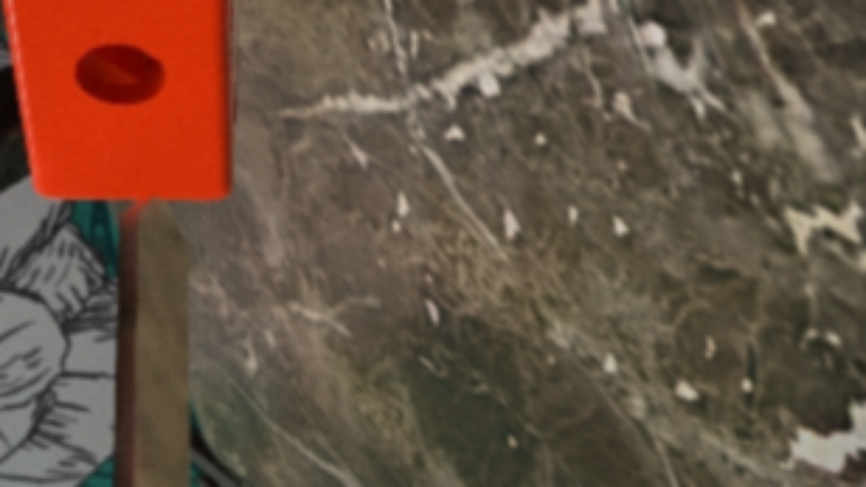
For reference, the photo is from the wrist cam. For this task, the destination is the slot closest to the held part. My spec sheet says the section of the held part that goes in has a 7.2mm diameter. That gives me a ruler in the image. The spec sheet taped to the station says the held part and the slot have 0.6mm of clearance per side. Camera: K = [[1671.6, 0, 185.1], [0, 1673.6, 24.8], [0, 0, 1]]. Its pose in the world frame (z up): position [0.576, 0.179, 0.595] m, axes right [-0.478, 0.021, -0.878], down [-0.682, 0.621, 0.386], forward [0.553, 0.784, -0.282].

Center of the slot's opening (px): [120, 74]
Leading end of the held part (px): [154, 204]
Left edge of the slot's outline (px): [73, 71]
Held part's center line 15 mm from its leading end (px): [152, 360]
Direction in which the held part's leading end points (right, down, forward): [0.00, -0.75, 0.66]
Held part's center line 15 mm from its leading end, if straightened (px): [143, 356]

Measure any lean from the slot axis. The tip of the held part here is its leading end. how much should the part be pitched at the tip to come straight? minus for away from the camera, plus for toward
-2°

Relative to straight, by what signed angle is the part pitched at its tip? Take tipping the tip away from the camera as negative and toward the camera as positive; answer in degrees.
+2°

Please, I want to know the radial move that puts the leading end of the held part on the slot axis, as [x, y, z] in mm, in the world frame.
[2.0, -0.3, 3.3]

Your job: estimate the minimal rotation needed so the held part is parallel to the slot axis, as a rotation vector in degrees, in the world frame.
[1, 3, 2]

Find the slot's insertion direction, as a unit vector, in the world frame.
[0.86, 0.09, -0.51]

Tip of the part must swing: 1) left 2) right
2

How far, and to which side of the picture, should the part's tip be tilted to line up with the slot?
3° to the right

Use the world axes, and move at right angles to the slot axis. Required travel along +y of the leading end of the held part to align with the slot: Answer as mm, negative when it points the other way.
-0.3
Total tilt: 3°
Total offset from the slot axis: 3.9 mm
